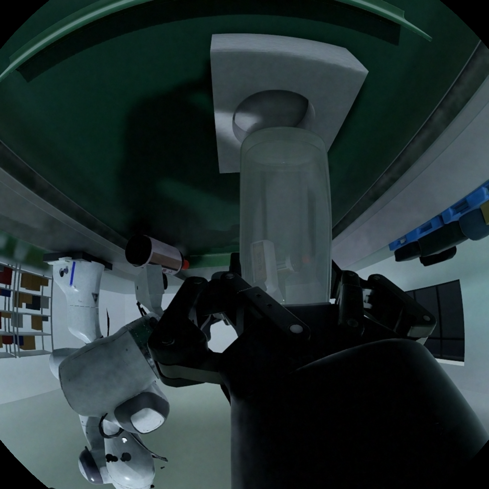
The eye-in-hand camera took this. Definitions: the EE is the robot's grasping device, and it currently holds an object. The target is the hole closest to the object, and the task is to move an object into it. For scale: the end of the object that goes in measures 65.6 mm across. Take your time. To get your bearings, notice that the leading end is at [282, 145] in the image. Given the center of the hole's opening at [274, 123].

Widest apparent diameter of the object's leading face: 82 px
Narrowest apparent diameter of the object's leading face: 35 px
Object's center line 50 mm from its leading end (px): [285, 208]
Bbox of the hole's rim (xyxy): [232, 89, 315, 150]
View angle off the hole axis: 42 degrees
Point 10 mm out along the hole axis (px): [276, 131]
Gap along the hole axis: 18.2 mm
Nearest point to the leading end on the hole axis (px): [278, 139]
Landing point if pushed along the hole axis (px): [278, 130]

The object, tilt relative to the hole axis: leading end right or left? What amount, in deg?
Right, 9 degrees

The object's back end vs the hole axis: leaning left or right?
Left

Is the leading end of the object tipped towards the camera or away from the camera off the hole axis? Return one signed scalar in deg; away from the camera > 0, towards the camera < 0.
-16

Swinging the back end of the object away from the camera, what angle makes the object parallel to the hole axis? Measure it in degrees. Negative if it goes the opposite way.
-16

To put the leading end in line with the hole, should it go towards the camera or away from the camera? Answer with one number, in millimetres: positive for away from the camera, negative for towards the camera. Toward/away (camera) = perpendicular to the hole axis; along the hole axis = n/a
-8.8
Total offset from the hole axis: 9.1 mm
